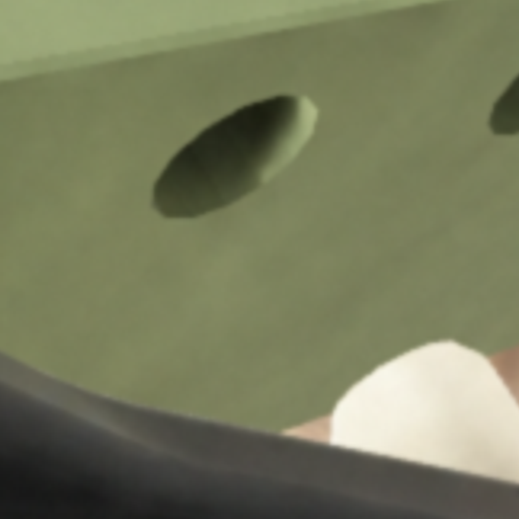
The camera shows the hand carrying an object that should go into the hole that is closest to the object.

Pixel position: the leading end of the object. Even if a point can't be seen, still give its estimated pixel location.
(389, 375)
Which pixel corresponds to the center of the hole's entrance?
(235, 158)
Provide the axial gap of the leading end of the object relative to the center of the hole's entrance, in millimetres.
13 mm
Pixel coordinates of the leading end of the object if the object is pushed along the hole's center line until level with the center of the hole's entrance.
(233, 142)
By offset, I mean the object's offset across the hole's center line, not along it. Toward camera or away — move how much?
2 mm away from the camera.
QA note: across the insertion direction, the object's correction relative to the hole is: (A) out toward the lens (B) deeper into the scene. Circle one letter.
B
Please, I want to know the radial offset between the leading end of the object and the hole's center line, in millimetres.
2 mm
